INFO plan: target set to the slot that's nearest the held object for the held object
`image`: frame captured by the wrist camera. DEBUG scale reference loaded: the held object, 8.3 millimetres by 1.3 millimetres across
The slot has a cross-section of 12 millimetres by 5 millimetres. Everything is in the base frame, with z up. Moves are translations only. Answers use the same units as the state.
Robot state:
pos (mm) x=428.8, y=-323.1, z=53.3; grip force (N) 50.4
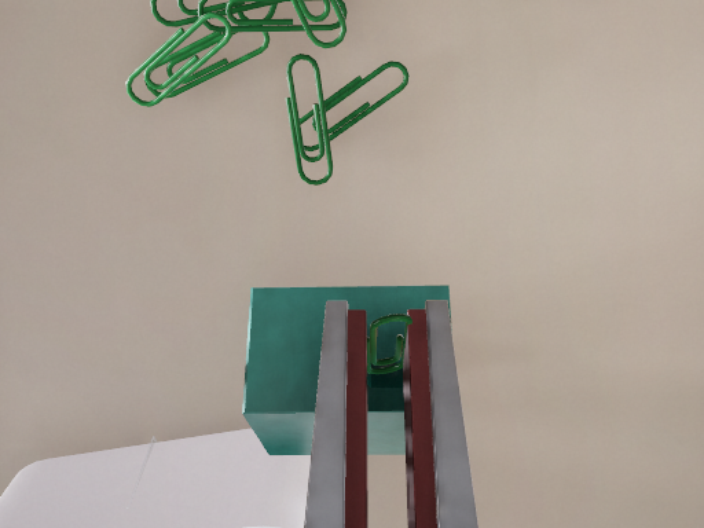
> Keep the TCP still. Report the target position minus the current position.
x=0.0, y=0.0, z=0.0

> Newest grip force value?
50.4 N
